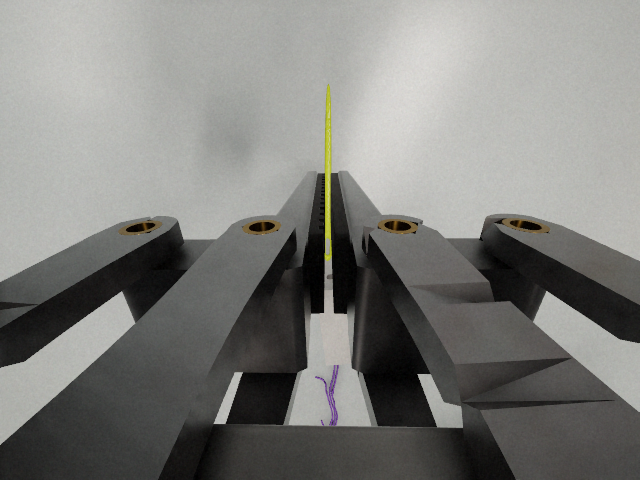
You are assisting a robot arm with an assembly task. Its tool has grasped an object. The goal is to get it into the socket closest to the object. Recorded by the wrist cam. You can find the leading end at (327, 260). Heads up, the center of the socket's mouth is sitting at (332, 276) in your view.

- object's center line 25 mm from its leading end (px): (327, 210)
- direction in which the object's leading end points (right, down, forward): [0.01, 0.91, 0.42]
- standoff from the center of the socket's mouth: 6.6 mm
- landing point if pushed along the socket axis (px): (328, 272)

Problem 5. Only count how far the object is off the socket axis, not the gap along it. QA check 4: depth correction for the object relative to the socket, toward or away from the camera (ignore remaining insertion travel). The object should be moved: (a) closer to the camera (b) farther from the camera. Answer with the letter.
a

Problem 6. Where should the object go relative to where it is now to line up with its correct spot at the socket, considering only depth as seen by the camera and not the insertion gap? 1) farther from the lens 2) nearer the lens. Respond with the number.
2

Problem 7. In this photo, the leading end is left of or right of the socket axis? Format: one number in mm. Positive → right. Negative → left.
-1.6

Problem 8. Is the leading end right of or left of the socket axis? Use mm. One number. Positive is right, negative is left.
-1.6

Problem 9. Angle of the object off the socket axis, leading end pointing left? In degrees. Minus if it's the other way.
5.9
